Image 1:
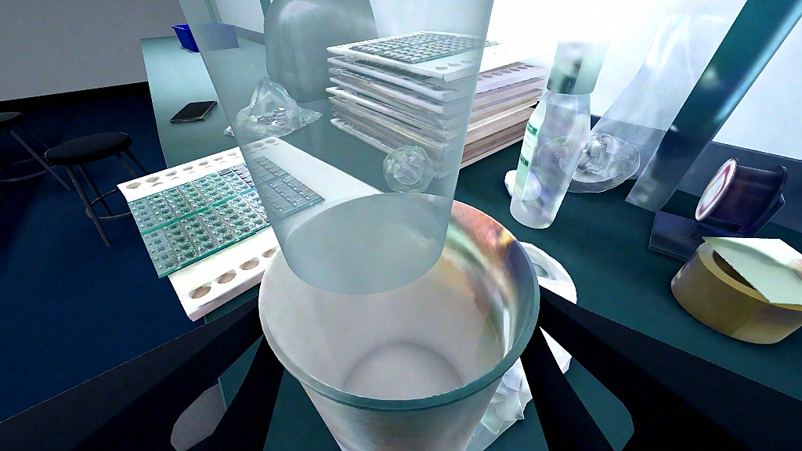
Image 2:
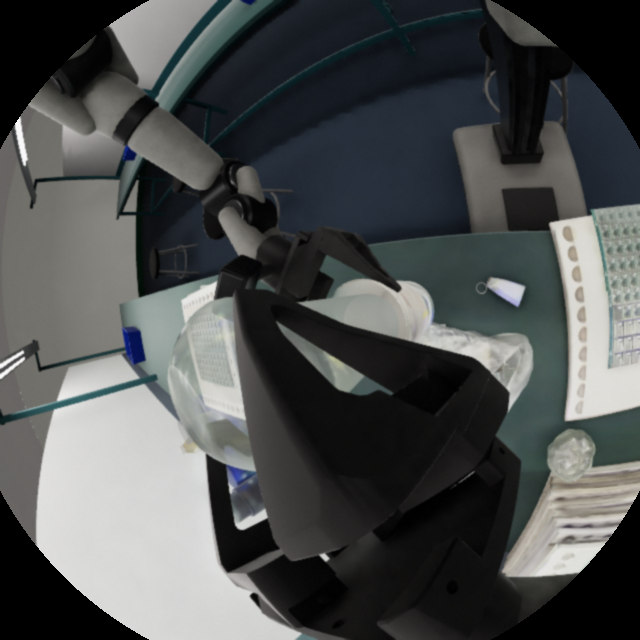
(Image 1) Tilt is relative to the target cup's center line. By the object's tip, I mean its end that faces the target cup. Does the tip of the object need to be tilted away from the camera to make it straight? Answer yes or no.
yes

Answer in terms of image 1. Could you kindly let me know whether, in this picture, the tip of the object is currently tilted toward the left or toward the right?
The tip is tilted toward the left.

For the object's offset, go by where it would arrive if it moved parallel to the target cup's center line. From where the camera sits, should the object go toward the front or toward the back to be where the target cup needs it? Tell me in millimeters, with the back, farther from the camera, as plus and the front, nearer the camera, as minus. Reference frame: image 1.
-7.6 mm

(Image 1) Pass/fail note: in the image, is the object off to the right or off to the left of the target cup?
Off to the left

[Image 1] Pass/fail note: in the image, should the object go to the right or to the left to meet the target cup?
To the right
